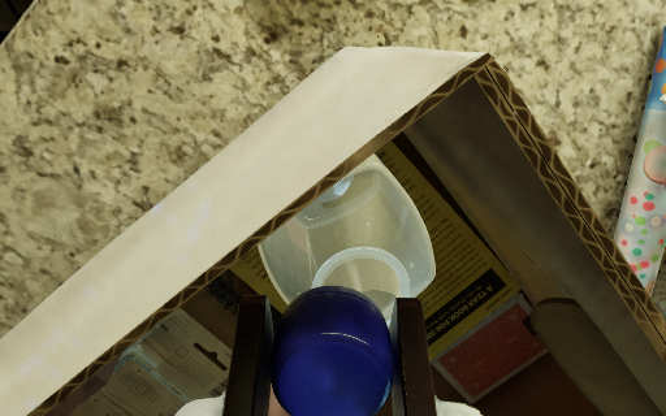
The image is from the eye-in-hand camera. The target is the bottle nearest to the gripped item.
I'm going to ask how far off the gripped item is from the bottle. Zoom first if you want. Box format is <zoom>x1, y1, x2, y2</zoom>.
<zoom>180, 156, 440, 416</zoom>
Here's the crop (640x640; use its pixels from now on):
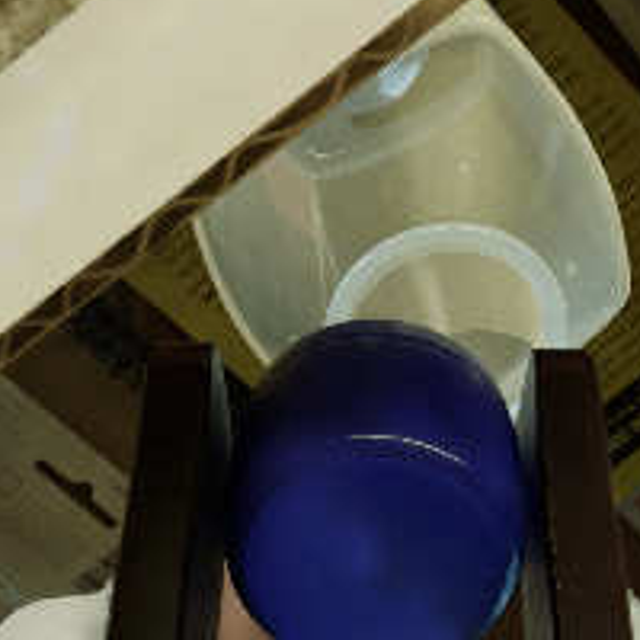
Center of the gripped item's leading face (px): (376, 431)
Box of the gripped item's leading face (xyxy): [243, 314, 509, 539]
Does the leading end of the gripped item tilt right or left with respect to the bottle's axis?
Right
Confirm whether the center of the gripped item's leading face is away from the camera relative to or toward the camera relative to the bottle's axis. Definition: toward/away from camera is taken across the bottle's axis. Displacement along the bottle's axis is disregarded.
Toward
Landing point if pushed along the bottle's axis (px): (371, 402)
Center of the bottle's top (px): (471, 415)
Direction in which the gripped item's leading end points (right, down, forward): [0.01, -0.35, 0.94]
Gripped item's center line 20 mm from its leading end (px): (375, 552)
